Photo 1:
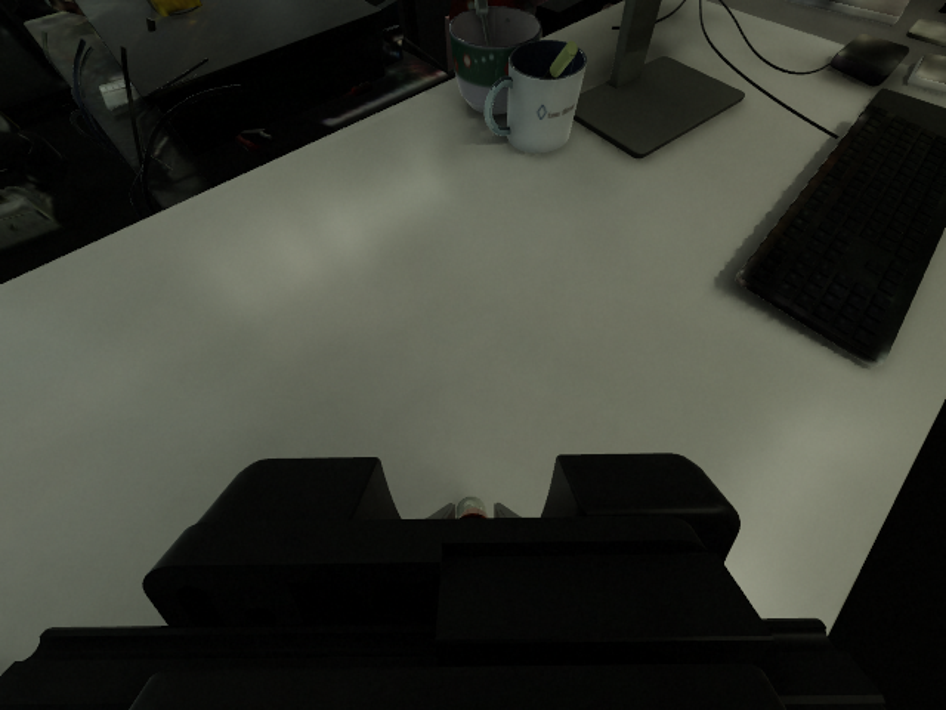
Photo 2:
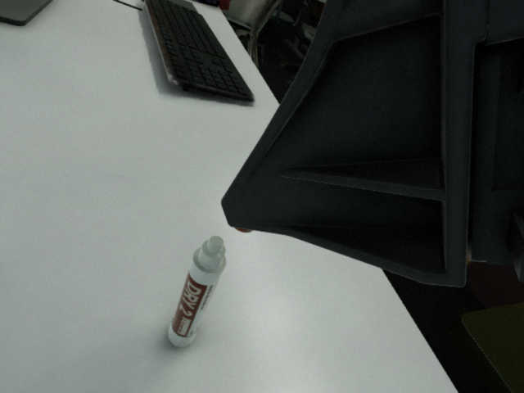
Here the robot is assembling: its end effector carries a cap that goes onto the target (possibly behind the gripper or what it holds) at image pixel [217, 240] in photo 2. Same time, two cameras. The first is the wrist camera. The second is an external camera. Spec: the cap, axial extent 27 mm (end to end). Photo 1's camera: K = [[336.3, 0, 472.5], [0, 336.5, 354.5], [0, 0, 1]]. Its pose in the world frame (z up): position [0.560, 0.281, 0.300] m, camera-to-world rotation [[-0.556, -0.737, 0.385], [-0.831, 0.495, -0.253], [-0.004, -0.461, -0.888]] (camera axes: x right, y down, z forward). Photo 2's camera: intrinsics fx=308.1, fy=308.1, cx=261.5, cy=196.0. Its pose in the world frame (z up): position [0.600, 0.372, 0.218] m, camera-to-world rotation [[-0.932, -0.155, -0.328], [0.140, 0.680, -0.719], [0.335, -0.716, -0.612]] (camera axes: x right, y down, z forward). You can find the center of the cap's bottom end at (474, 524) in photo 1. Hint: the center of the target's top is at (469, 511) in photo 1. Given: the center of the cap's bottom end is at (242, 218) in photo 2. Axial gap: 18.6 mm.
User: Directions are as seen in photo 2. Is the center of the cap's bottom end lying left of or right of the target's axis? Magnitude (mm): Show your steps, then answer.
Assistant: Bottom at (242, 218), target at (217, 240)
Gap along the axis ≈ 18.6 mm
Pushed straight on, it lands at (230, 244)
Its miss has a component of 14.1 px right
Scale that way ≈ 2.12 px/mm
Offset = 14.1 / 2.12 = 6.7 mm
Answer: 6.7 mm right
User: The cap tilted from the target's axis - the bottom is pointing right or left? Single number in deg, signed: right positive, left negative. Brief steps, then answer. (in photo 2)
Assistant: Bottom at (242, 218)
10 mm back along its center line: (254, 206)
If it were straight, that would be at (249, 201)
The difference has a component of 5.9 px right
At about 2.4 px/mm, that's 5.9 / 2.4 = 2.5 mm
Its rear end leans asin(2.5 / 10) = 14° that way, so its bottom points left
Answer: -14
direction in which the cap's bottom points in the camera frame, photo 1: [0.07, 0.21, 0.98]
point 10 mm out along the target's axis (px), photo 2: (222, 226)
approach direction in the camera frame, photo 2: [-0.34, 0.72, 0.61]
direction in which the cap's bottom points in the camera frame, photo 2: [-0.52, 0.52, 0.67]
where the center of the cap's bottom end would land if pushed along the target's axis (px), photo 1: (474, 525)
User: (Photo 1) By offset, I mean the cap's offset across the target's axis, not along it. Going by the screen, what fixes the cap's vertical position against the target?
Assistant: Bring it higher
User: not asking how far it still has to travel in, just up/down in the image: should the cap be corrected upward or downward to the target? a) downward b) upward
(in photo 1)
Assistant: b
